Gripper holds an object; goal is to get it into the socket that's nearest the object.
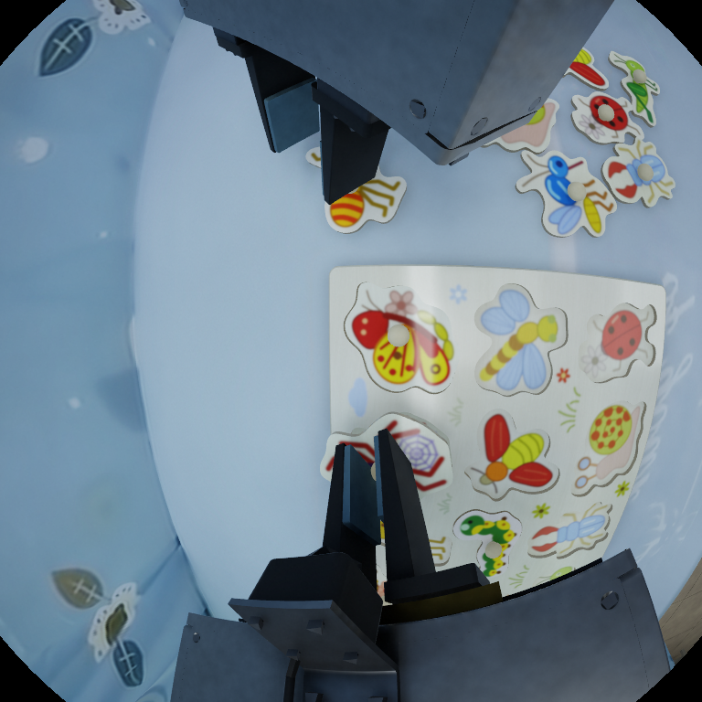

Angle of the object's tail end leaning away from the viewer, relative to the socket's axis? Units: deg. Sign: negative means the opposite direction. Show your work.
Leading end at (385, 469)
10 mm back along its center line: (382, 479)
If it were straight, that would be at (382, 479)
The difference has a component of 0.3 px toward the viewer
At about 1.72 px/mm, that's 0.3 / 1.72 = 0.2 mm
Its tail end leans asin(0.2 / 10) = 1° that way, so its leading end points away from the viewer
=> -1
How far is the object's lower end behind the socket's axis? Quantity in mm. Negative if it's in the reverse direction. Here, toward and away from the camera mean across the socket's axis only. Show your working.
Leading end at (385, 469), socket at (397, 459)
Gap along the axis ≈ 35.7 mm
Pushed straight in, it lands at (395, 441)
Its miss has a component of 16.2 px toward the viewer
Scale that way ≈ 1.42 px/mm
Offset = 16.2 / 1.42 = 11.4 mm
=> -11.4
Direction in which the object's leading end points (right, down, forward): [0.24, -0.12, 0.96]
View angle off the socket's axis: 28 degrees
